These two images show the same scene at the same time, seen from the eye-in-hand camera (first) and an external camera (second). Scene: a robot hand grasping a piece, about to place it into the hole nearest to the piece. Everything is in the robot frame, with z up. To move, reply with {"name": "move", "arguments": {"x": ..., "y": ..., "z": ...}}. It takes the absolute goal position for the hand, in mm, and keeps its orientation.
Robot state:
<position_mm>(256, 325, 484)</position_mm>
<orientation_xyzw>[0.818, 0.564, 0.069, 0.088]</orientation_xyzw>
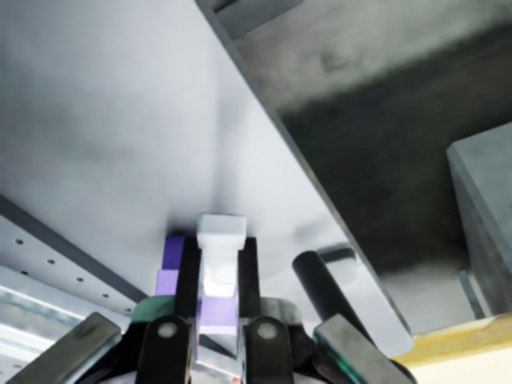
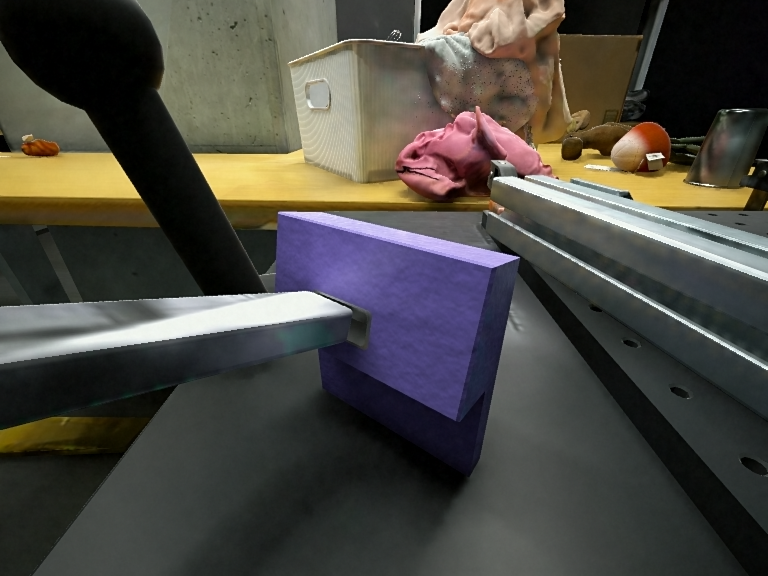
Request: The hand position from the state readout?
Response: (256, 325, 484)
